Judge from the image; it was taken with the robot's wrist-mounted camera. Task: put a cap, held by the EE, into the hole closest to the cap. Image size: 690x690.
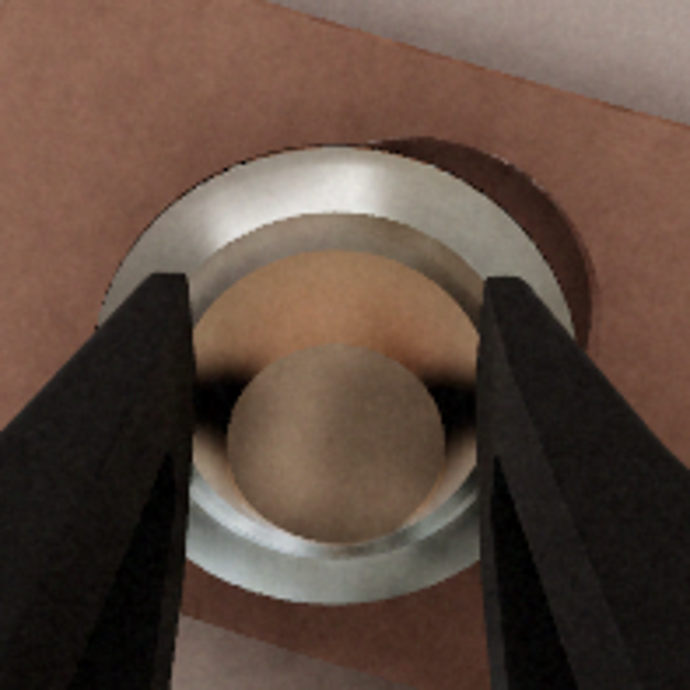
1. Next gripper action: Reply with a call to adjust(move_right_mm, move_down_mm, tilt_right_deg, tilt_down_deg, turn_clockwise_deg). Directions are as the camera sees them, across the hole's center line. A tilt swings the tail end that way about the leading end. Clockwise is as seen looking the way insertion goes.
adjust(6.3, -0.4, -5, -6, 0)
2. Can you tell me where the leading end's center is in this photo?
(334, 380)
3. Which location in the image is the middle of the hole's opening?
(410, 324)
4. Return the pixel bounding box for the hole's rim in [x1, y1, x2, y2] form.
[221, 137, 601, 505]
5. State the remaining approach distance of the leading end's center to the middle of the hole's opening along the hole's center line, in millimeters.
Hard to tell from nearly end-on: about 24 to 42 mm. A side view would help.
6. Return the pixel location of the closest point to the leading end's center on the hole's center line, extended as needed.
(401, 376)
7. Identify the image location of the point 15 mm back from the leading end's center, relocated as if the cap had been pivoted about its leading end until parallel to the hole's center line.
(320, 408)
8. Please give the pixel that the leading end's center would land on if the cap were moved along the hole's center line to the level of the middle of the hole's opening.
(359, 328)
